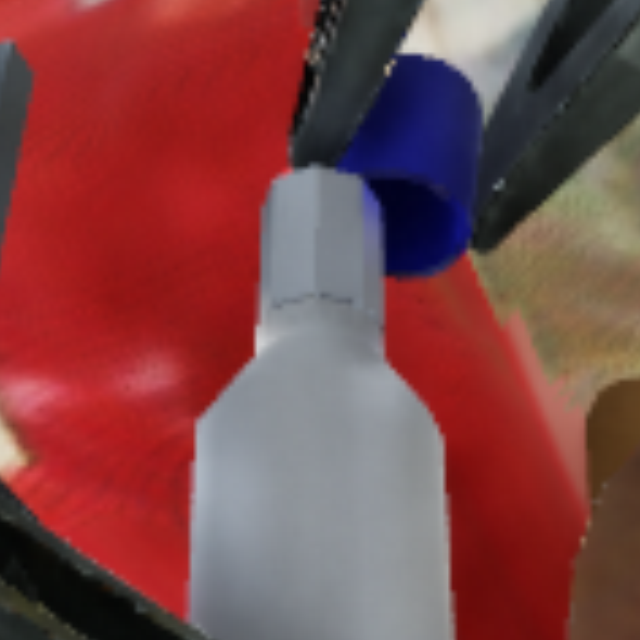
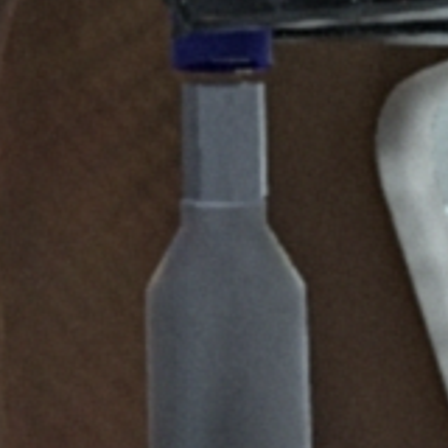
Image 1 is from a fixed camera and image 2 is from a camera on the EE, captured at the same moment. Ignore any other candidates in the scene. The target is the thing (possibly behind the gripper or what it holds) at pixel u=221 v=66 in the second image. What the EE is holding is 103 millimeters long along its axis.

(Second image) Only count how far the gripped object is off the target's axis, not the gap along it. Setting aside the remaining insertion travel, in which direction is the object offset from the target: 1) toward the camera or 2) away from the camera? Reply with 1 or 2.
1
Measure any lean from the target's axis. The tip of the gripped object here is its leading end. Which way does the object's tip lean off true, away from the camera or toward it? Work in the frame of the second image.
Toward
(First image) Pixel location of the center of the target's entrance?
[397, 226]
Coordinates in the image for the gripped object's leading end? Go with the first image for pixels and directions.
[321, 208]
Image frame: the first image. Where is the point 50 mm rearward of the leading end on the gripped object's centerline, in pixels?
[323, 587]
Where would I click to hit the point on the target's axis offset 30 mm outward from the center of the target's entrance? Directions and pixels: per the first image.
[367, 415]
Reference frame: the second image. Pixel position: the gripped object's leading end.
[222, 83]
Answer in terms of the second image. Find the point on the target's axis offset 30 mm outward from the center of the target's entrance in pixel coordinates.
[226, 245]
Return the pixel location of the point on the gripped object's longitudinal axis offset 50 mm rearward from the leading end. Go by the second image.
[231, 398]
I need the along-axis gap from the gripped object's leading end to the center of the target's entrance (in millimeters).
4.1 mm
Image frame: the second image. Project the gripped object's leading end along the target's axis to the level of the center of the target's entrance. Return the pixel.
[222, 58]
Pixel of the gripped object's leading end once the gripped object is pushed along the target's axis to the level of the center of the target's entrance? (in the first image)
[326, 184]
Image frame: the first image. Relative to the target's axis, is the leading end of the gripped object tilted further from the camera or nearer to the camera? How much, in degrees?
Nearer, 4°
